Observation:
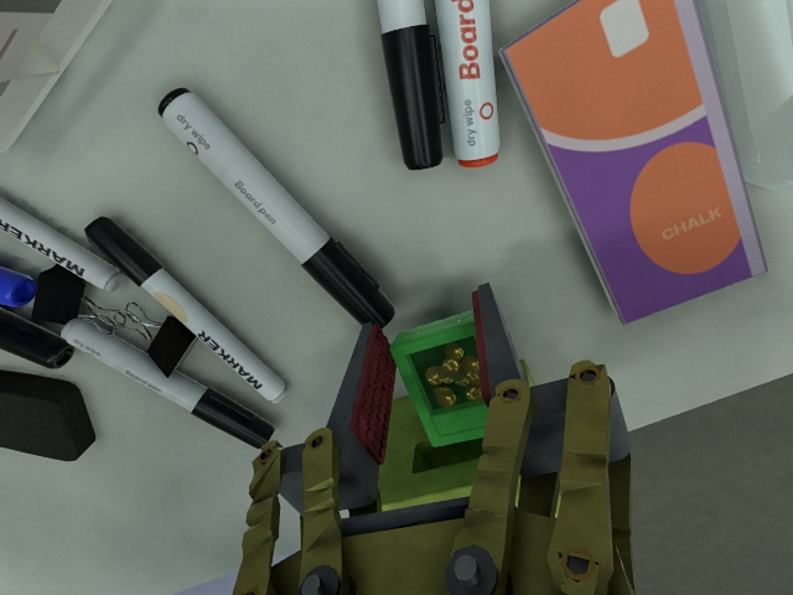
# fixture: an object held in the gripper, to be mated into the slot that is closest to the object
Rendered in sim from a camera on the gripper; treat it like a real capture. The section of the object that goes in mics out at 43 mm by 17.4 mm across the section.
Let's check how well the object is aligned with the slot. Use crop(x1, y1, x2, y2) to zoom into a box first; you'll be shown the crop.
crop(350, 300, 630, 580)
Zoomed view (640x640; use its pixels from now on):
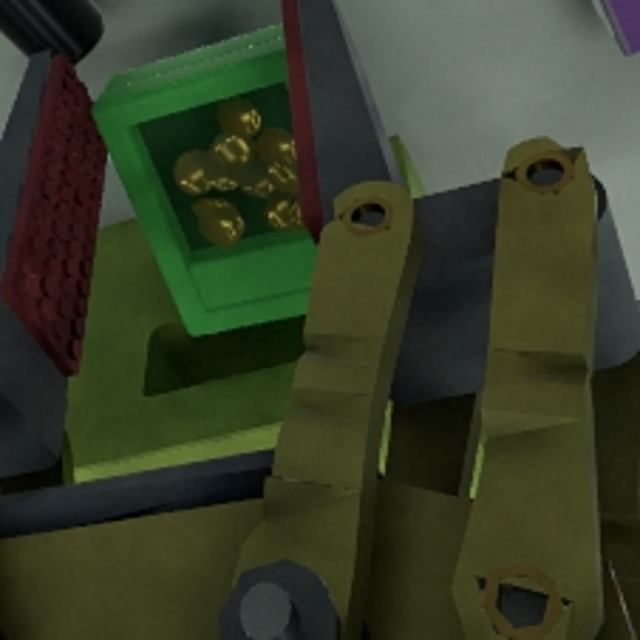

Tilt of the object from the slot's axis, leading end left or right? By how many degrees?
7 deg left

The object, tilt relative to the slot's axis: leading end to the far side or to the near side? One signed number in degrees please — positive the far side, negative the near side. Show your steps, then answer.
Leading end at (293, 294)
50 mm back along its center line: (204, 79)
If it were straight, that would be at (185, 108)
The difference has a component of 19.4 px to the far side
At about 2.67 px/mm, that's 19.4 / 2.67 = 7.3 mm
Its tail end leans asin(7.3 / 50) = 8° that way, so its leading end points to the near side
=> -8

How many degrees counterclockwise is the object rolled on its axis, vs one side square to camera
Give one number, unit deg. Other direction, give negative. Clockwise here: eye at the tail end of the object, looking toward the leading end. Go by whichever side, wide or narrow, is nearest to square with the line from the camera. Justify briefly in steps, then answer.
Across its leading end, its midline runs from (195, 315) to (397, 271)
Square to the camera, that would run from (195, 332) to (392, 255)
So it's rolled about 15° clockwise
=> -15
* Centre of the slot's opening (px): (241, 337)
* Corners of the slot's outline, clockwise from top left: (150, 328), (341, 276), (348, 348), (141, 399)
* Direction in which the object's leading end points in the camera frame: [0.38, 0.90, 0.23]
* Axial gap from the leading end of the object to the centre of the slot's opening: 2.5 mm
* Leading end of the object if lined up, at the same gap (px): (236, 329)
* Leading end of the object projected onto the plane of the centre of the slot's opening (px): (298, 302)
